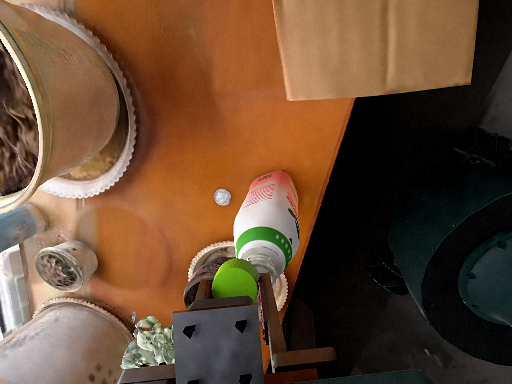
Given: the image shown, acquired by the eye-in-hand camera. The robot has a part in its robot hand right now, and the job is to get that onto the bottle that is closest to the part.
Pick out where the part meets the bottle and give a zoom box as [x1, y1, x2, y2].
[170, 210, 310, 350]
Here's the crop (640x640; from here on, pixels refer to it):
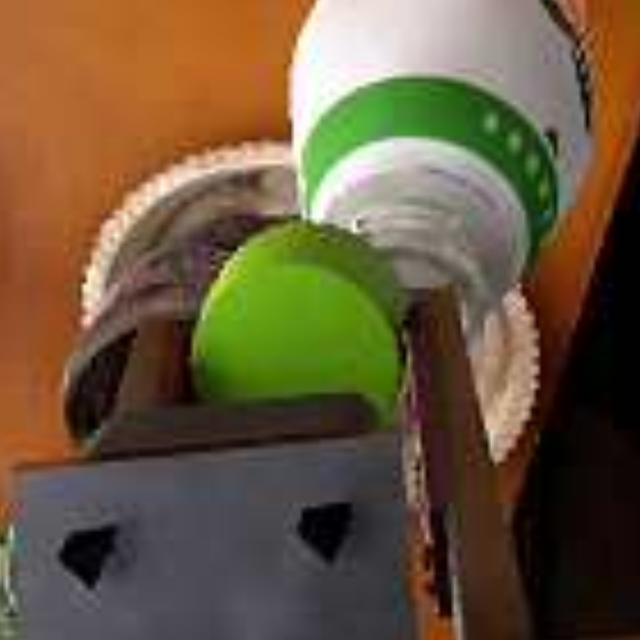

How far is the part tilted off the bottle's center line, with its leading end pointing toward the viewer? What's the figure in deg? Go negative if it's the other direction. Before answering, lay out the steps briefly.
Leading end at (310, 319)
10 mm back along its center line: (301, 347)
If it were straight, that would be at (297, 365)
The difference has a component of 15.9 px toward the viewer
At about 5.37 px/mm, that's 15.9 / 5.37 = 3.0 mm
Its rear end leans asin(3.0 / 10) = 17° that way, so its leading end points away from the viewer
Answer: -17

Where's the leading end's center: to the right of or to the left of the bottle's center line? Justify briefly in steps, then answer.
Leading end at (310, 319), bottle at (404, 312)
Gap along the axis ≈ 8.3 mm
Pushed straight on, it lands at (320, 285)
Its miss has a component of 87.3 px to the left
Scale that way ≈ 6.21 px/mm
Offset = 87.3 / 6.21 = 14.1 mm
Answer: left

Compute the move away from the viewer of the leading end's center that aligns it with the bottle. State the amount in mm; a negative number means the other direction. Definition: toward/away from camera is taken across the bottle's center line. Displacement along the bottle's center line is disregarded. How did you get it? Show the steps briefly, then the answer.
Leading end at (310, 319), bottle at (404, 312)
Gap along the axis ≈ 8.3 mm
Pushed straight on, it lands at (320, 285)
Its miss has a component of 5.2 px toward the viewer
Scale that way ≈ 5.02 px/mm
Offset = 5.2 / 5.02 = 1.0 mm
Answer: 1.0

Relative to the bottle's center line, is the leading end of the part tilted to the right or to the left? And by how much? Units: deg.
0°
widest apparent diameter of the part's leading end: 204 px
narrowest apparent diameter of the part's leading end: 195 px
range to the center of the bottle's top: 20.1 cm
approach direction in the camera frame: [0.13, -0.35, 0.93]
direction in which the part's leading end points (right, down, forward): [0.06, -0.07, 1.00]
